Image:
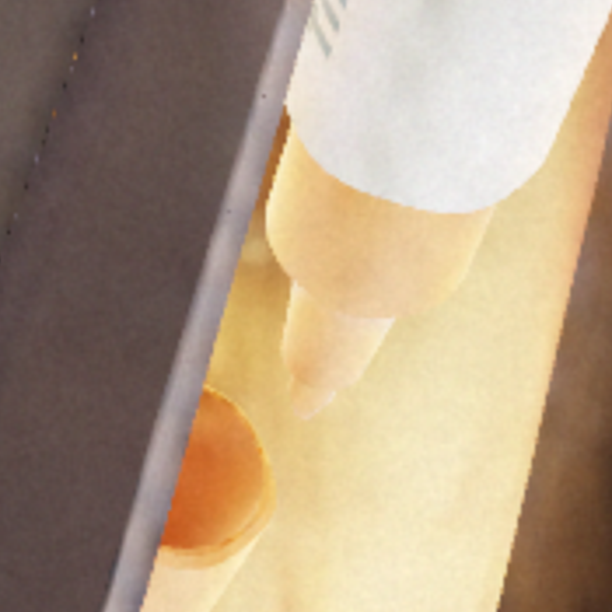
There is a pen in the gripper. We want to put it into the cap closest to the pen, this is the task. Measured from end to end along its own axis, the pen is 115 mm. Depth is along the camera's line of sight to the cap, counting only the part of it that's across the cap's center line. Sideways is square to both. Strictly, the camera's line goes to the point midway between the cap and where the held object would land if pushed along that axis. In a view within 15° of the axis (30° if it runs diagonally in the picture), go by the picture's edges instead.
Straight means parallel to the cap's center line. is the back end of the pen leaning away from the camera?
no
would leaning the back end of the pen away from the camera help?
yes
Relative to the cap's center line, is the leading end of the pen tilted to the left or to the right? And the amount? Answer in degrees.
8° right
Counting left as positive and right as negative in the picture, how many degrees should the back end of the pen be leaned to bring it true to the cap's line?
-8°
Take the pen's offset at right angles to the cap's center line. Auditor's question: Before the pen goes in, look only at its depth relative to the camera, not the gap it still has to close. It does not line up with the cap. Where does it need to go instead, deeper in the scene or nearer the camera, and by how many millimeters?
Nearer the camera, 4 mm
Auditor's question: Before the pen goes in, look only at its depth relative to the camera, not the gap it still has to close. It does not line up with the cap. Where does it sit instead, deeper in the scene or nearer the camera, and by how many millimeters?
Deeper in the scene, 4 mm
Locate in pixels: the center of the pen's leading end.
(303, 411)
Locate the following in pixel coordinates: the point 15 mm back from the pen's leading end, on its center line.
(369, 232)
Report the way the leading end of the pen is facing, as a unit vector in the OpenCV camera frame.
[-0.27, 0.68, 0.69]
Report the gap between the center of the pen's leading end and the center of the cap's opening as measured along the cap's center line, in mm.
5
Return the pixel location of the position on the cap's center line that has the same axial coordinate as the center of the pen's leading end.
(198, 407)
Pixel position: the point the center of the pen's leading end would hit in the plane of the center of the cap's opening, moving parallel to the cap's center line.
(270, 461)
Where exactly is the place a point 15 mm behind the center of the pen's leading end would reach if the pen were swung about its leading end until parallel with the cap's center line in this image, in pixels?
(418, 232)
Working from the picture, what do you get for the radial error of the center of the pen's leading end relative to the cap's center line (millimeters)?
6
